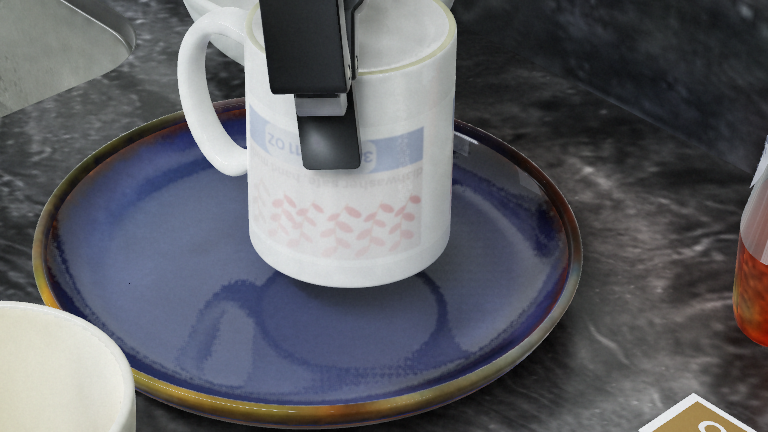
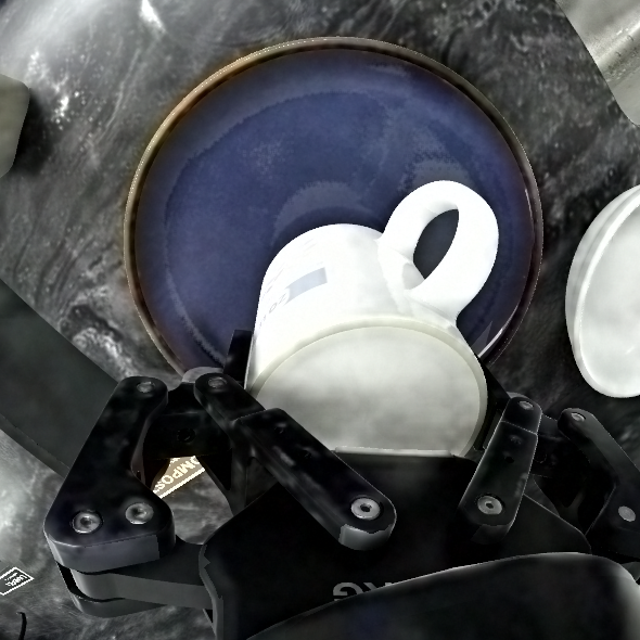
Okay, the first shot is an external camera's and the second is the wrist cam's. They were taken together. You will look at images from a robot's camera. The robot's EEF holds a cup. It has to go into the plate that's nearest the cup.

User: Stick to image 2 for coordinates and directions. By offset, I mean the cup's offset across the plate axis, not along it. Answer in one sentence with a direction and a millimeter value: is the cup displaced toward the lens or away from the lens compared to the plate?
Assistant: It is displaced 16.2 mm away from the lens.
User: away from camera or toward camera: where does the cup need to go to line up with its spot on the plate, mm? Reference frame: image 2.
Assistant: toward camera, 16.2 mm
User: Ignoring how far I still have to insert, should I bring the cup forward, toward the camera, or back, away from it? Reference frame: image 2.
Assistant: I should bring it forward.
